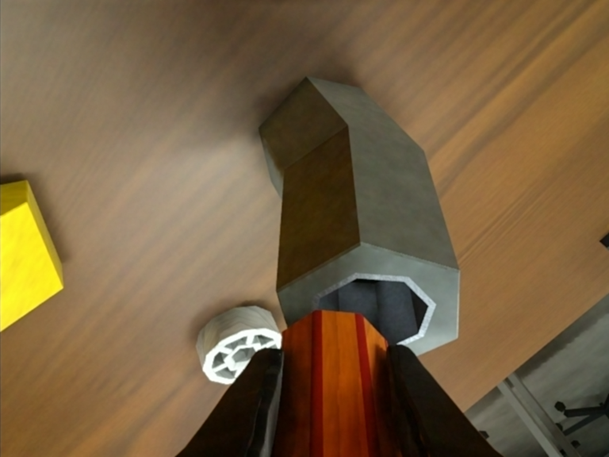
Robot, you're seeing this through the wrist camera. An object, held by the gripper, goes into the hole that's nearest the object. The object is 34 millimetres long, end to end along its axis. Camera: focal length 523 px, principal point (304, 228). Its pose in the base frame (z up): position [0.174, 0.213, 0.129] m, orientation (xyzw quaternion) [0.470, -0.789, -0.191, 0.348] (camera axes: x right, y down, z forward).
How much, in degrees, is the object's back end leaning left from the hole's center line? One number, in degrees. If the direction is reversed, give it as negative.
-1

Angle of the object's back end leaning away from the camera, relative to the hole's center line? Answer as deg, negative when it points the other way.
-13

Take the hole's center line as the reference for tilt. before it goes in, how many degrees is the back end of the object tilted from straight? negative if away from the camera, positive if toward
+13°

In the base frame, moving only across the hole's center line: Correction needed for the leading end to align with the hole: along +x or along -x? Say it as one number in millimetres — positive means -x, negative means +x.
0

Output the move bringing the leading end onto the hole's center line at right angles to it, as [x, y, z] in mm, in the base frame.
[-0.4, -8.1, 3.1]

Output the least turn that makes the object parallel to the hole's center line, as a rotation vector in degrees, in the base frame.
[-3, -11, 5]

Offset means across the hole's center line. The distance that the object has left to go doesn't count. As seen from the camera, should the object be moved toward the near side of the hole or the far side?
near

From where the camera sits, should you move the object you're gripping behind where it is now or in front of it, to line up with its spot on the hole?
In front

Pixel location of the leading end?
(331, 352)

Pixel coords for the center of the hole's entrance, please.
(370, 316)

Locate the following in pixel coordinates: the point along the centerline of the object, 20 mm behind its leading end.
(334, 432)

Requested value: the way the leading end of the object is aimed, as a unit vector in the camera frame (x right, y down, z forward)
[0.02, -0.47, 0.88]

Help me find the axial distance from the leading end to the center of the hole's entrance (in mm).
7 mm

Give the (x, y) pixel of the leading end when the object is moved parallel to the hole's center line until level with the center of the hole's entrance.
(330, 323)

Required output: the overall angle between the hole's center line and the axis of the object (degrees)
13°
